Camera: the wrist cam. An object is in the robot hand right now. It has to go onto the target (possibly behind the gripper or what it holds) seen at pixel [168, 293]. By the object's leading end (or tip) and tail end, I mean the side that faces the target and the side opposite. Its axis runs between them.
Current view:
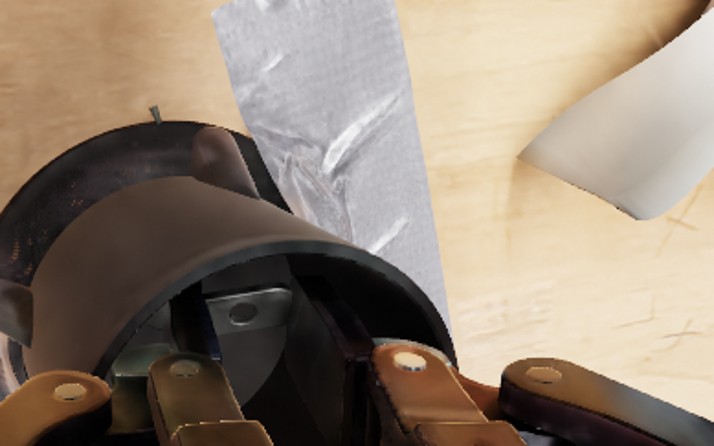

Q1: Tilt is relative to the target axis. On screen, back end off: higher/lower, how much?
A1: Lower, 14°
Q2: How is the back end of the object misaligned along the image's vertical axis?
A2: Tilted down
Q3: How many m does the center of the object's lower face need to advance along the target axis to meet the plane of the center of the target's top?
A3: 0.0338 m
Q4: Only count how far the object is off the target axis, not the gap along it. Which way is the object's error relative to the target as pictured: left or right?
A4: Right
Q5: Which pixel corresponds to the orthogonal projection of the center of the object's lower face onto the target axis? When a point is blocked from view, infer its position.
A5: (216, 341)
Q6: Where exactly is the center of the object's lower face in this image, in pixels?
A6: (240, 306)
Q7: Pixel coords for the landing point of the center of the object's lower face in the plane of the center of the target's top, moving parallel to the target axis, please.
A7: (188, 264)
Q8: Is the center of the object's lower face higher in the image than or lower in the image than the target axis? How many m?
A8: higher, 0.0078 m
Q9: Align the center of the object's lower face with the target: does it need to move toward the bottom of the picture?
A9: yes
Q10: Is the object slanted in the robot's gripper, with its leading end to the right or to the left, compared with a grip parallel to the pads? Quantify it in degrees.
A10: Can't tell exactly from this view: probably between 8° left and 24° right. I'd look again from closer, or from another side.
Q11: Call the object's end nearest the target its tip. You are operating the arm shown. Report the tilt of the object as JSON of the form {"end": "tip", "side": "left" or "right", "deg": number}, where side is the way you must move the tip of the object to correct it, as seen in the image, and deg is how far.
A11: {"end": "tip", "side": "left", "deg": 12}
